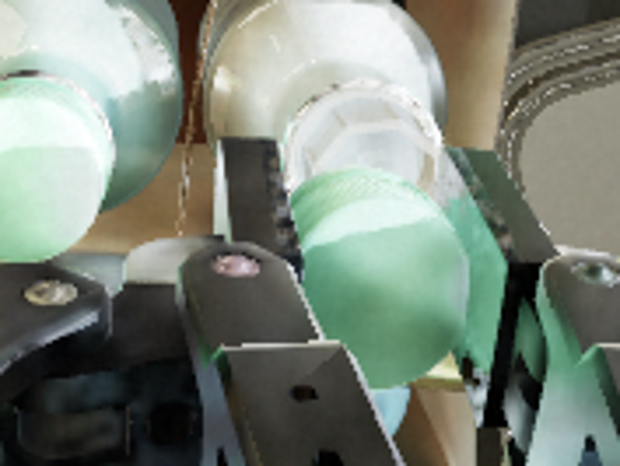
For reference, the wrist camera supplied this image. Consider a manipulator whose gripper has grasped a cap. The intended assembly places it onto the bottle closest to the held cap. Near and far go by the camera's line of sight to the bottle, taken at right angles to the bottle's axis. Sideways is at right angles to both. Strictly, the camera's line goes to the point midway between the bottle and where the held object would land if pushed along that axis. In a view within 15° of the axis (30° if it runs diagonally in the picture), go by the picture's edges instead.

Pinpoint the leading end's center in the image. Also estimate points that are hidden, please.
[352, 256]

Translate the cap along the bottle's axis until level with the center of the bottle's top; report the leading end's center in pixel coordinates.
[337, 224]

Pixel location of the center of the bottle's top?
[379, 187]

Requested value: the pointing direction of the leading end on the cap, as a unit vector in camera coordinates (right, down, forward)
[0.00, -0.28, 0.96]

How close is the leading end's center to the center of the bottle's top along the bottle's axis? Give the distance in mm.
16.2 mm

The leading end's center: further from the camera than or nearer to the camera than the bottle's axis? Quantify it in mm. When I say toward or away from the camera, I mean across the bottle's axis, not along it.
1.8 mm further

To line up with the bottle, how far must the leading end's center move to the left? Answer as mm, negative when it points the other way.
-8.0

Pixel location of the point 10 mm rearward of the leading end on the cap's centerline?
[364, 277]

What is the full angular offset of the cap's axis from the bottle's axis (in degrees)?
2
